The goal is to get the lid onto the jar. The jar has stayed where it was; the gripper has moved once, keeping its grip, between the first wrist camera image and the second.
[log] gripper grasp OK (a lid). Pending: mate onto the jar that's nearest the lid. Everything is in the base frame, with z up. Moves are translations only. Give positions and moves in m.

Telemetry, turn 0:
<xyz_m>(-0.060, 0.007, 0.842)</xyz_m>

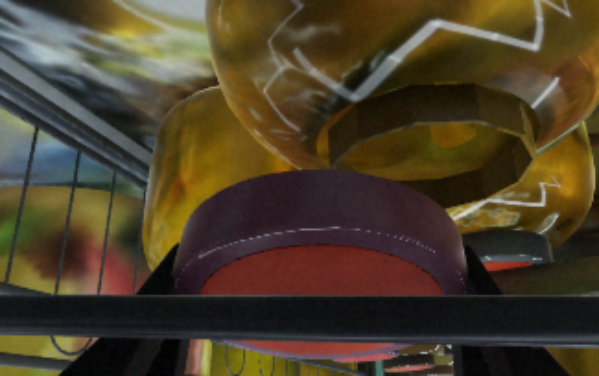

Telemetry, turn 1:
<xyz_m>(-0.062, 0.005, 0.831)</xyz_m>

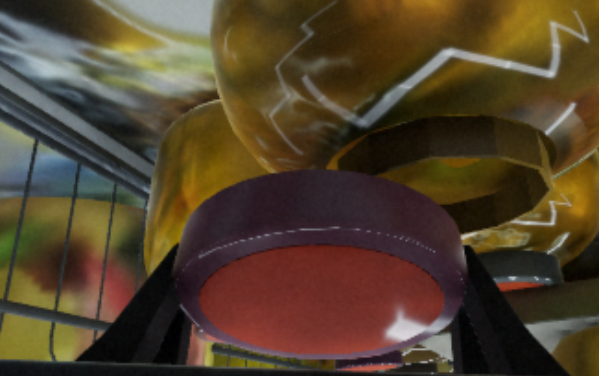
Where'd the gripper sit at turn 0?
(-0.060, 0.007, 0.842)
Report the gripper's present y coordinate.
0.005
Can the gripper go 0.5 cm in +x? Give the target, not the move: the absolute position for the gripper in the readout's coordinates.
(-0.057, 0.005, 0.831)
